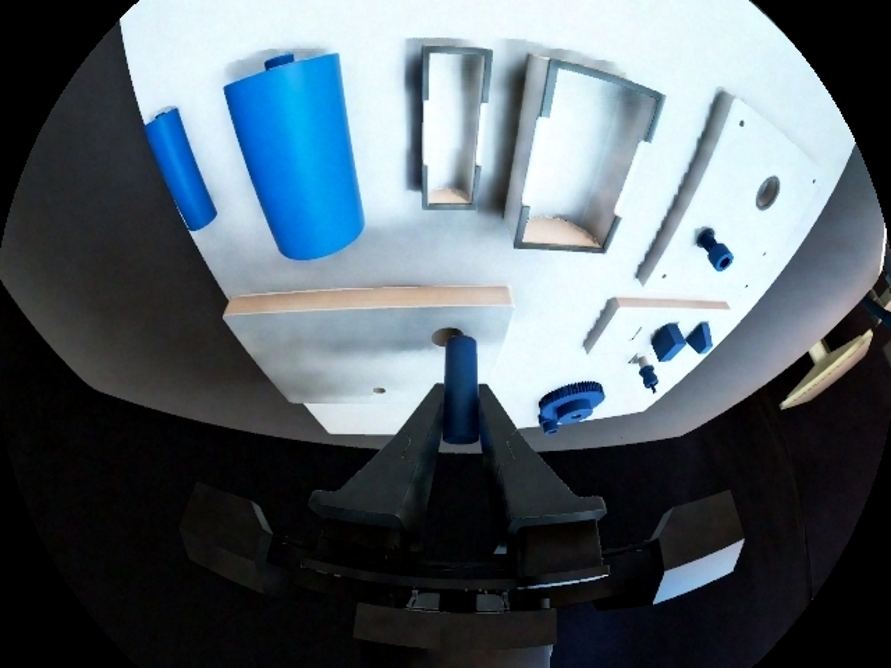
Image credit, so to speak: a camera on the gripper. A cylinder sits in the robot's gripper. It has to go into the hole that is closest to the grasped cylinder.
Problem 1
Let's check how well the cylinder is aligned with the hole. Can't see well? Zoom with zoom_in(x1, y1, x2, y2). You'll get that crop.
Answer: zoom_in(360, 250, 570, 460)
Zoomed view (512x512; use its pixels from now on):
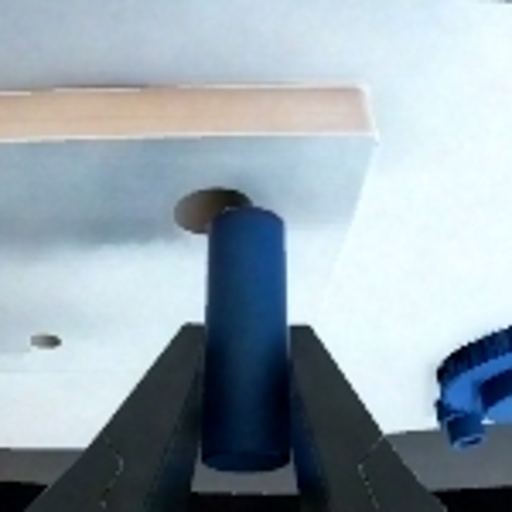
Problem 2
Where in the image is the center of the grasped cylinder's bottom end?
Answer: x=246, y=226
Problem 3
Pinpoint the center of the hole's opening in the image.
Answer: x=213, y=213
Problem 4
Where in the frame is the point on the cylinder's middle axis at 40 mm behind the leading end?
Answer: x=246, y=415
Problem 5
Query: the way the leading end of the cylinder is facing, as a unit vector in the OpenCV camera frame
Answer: [0.03, -0.83, 0.56]
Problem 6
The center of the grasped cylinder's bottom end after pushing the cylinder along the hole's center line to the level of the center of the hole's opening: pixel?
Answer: x=244, y=205
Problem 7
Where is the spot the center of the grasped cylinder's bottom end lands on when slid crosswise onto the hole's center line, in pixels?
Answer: x=215, y=234
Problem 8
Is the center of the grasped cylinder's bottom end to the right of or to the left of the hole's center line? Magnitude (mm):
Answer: Right, 6 mm
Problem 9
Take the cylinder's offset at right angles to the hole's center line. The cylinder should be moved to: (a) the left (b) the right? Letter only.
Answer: a
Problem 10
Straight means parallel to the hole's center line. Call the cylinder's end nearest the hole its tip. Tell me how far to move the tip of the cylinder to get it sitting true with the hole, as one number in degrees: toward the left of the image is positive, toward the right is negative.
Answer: 5°
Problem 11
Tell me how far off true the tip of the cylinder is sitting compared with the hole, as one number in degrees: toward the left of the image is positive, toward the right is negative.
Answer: -5°
